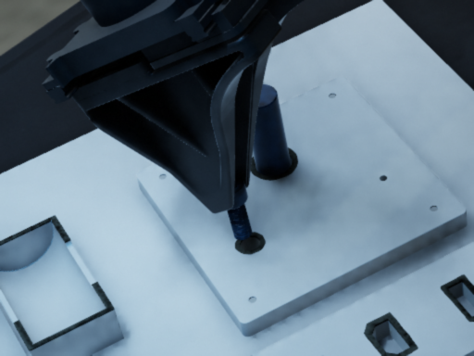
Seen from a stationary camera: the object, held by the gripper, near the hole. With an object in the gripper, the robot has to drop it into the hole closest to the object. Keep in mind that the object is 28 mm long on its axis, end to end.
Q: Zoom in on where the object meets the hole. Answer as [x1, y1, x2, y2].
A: [200, 180, 300, 280]
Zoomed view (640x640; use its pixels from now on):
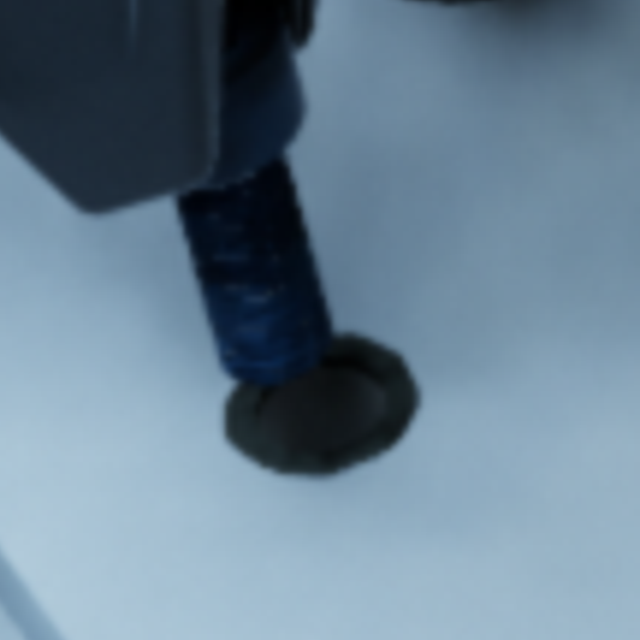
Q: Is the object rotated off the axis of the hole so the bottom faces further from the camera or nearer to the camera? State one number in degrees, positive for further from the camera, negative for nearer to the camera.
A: -7
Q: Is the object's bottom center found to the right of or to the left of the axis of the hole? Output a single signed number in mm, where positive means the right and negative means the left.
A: -2.0
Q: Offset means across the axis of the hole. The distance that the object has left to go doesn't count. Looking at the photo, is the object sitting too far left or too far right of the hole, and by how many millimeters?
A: Too far left, 2.0 mm
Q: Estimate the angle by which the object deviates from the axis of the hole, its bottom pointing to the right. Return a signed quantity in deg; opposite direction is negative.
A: +2
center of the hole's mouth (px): [320, 404]
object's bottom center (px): [278, 349]
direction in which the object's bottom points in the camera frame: [0.21, 0.76, 0.61]
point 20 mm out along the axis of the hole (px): [274, 203]
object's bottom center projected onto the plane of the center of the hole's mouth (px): [292, 410]
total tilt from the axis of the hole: 7 deg
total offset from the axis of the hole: 2.0 mm
